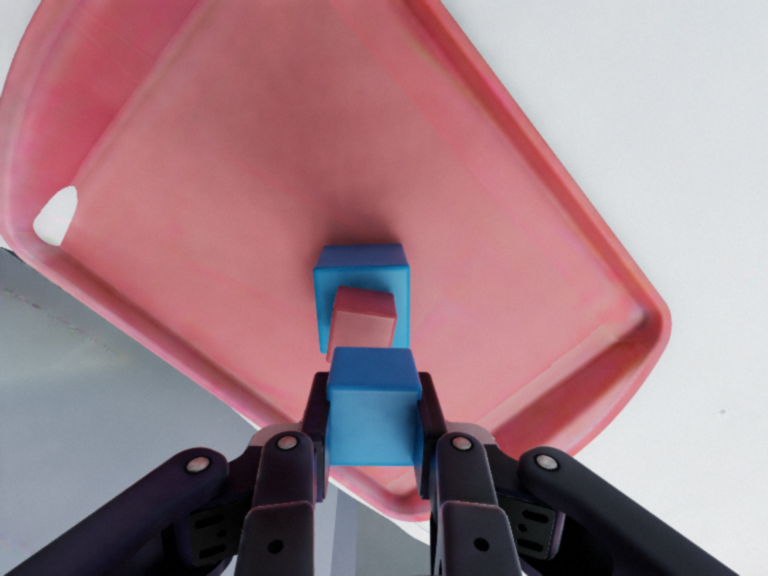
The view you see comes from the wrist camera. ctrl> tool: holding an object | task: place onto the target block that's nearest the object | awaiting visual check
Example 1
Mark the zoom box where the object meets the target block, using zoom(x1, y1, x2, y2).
zoom(300, 290, 510, 500)
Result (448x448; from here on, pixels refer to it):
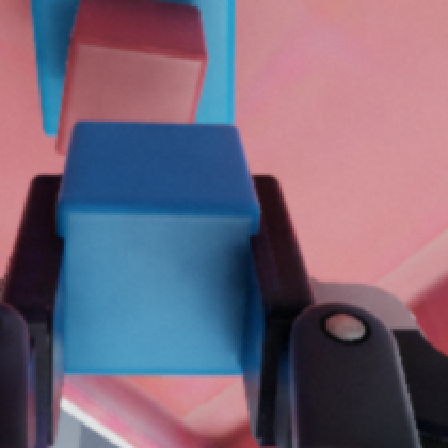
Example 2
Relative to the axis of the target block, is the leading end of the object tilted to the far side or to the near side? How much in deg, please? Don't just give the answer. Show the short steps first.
Leading end at [153, 193]
20 mm back along its center line: [154, 259]
If it were straight, that would be at [153, 269]
The difference has a component of 9.8 px to the near side
At about 5.21 px/mm, that's 9.8 / 5.21 = 1.9 mm
Its back end leans asin(1.9 / 20) = 5° that way, so its leading end points to the far side
=> 5 degrees to the far side
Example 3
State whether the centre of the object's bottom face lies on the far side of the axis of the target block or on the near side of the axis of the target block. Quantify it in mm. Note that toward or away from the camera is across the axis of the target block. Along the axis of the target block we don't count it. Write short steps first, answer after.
Leading end at [153, 193], target block at [130, 107]
Gap along the axis ≈ 28.9 mm
Pushed straight on, it lands at [152, 114]
Its miss has a component of 6.3 px to the far side
Scale that way ≈ 4.13 px/mm
Offset = 6.3 / 4.13 = 1.5 mm
=> 1.5 mm to the far side
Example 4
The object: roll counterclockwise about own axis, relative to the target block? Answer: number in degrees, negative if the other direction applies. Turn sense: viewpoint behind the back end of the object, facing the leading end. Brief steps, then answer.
Across its leading end, its midline runs from [71, 192] to [233, 195]
Matched to the target block, that would run from [72, 183] to [232, 204]
So it's rolled about 7° counterclockwise
=> 7
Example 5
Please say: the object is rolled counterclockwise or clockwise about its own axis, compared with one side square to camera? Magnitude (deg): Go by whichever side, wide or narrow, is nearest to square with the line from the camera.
3 degrees clockwise
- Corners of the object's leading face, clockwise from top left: [72, 117], [238, 121], [228, 265], [70, 263]
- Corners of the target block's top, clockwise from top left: [70, 36], [209, 56], [185, 174], [53, 157]
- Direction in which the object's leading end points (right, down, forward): [-0.04, -0.27, 0.96]
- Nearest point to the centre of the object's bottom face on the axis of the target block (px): [126, 186]
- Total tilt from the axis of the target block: 5 degrees
